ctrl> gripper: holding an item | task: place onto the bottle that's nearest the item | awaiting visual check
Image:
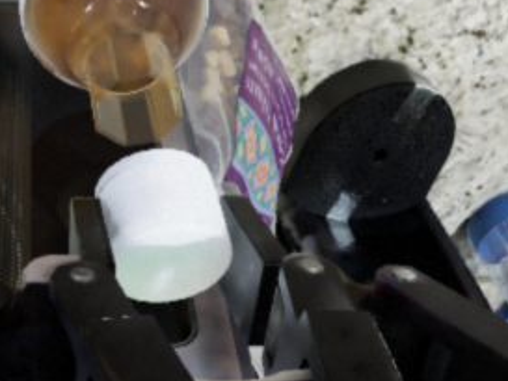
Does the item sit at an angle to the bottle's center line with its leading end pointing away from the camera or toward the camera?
Toward
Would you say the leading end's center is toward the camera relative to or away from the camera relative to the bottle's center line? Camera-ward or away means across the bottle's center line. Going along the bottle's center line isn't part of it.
Away
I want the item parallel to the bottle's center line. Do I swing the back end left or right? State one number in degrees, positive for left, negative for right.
-1
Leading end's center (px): [153, 191]
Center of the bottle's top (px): [137, 111]
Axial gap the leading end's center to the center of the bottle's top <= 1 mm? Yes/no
No
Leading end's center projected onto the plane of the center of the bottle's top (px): [142, 134]
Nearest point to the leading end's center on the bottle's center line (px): [149, 167]
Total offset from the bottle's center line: 8 mm
